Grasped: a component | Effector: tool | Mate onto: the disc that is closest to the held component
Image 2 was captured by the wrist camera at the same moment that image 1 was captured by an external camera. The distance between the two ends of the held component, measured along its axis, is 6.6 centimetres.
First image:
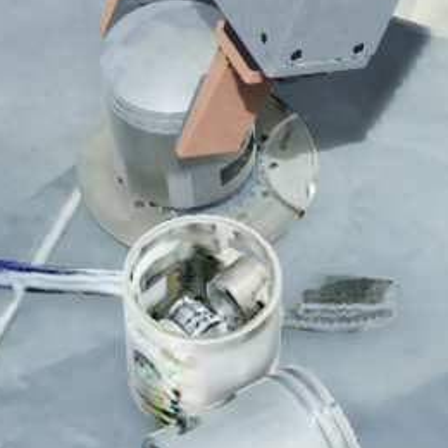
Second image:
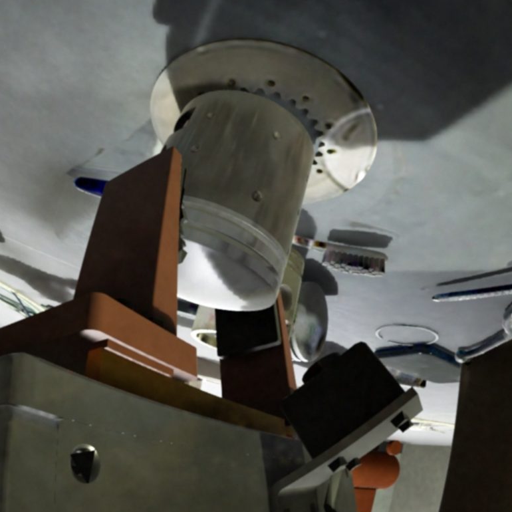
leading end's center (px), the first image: (184,151)
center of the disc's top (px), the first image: (196,165)
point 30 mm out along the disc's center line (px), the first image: (196,117)
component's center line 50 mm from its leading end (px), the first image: (175,71)
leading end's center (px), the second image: (244,143)
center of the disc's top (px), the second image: (259,138)
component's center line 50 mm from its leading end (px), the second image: (203,250)
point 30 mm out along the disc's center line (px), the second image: (243,195)
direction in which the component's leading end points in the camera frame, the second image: [0.30, -0.85, 0.42]
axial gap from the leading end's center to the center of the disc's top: 6 mm
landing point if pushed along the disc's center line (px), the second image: (248,133)
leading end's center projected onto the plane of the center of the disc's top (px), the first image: (184,160)

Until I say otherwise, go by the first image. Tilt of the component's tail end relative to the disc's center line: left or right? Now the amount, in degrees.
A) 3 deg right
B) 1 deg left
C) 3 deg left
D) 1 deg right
C

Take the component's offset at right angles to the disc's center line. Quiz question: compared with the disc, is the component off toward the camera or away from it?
Away from it

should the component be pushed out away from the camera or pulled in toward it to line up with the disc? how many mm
pulled in toward the camera, 2 mm
